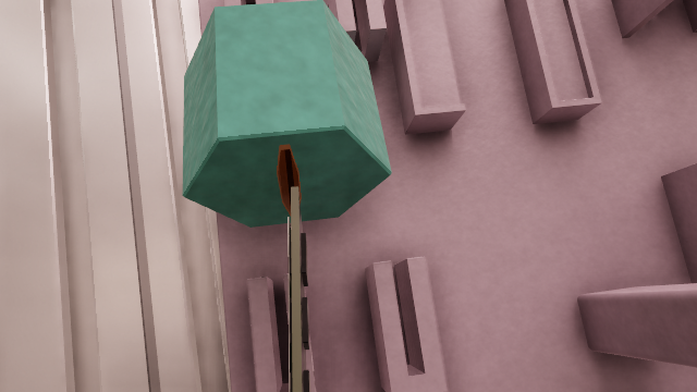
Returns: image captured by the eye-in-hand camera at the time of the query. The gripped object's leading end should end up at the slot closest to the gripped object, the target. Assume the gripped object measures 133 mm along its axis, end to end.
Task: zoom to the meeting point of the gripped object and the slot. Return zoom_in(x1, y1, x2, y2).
zoom_in(110, 22, 480, 392)
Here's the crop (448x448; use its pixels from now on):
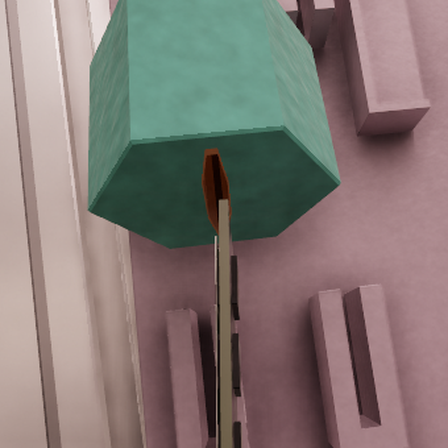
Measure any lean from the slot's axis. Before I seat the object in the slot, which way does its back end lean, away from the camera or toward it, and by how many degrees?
Away from the camera, by 2.4 degrees.
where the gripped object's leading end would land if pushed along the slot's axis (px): (223, 197)
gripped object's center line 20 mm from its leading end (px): (229, 339)
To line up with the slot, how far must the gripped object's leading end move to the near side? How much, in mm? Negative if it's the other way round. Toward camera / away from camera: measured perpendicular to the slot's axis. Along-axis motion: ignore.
-0.4
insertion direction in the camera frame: [-0.15, -0.88, 0.45]
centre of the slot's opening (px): (217, 198)
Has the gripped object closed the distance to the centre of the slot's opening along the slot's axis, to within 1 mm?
no
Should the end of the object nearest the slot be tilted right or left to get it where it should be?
left
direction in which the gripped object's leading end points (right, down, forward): [-0.06, -0.91, 0.42]
